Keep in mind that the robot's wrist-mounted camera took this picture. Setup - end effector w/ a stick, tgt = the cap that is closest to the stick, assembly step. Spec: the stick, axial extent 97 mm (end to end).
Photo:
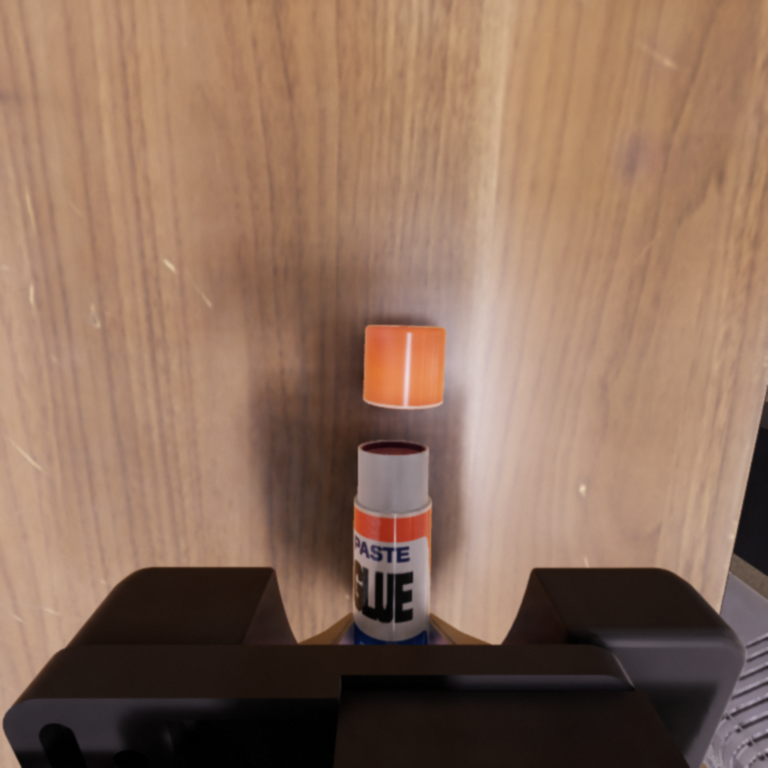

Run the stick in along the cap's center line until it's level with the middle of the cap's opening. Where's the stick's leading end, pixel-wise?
[394, 402]
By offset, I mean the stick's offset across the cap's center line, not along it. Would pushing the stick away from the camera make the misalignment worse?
No
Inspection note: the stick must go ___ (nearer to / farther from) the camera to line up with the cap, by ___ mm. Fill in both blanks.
Farther from, 4 mm
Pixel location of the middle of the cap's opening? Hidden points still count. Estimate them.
[402, 400]
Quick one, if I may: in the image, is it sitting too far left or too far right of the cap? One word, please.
left
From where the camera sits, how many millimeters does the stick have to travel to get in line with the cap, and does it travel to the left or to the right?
3 mm, to the right
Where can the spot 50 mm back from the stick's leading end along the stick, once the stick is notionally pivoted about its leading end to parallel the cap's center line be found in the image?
[388, 578]
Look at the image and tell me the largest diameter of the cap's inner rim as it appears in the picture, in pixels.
74 px
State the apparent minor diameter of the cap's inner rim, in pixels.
15 px
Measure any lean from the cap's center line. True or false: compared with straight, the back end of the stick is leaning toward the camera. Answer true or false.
true
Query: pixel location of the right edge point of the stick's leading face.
[428, 447]
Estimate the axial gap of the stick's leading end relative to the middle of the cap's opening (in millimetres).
16 mm
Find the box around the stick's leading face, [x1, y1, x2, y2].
[358, 439, 428, 455]
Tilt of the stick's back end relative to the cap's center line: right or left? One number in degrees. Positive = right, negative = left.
1.4
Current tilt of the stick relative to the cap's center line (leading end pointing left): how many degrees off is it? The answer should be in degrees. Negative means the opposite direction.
1.4
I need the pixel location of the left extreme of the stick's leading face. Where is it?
[358, 446]
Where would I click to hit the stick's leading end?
[393, 446]
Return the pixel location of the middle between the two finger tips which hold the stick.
[387, 623]
